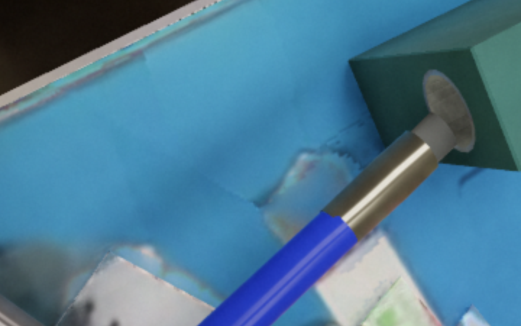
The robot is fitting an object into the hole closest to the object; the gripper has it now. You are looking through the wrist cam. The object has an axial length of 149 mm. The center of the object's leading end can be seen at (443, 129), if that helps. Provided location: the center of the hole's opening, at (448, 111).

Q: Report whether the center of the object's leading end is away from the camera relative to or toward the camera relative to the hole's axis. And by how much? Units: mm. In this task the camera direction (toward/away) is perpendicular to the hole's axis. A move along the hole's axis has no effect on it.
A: 0.5 mm toward
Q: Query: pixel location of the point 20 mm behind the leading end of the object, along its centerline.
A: (368, 199)
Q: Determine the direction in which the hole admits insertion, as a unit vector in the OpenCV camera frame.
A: [0.81, -0.44, 0.39]
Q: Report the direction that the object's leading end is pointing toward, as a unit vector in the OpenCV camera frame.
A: [0.69, -0.64, 0.33]
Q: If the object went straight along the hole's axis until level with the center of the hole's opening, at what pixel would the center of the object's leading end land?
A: (455, 122)
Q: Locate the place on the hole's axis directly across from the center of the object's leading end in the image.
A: (435, 118)
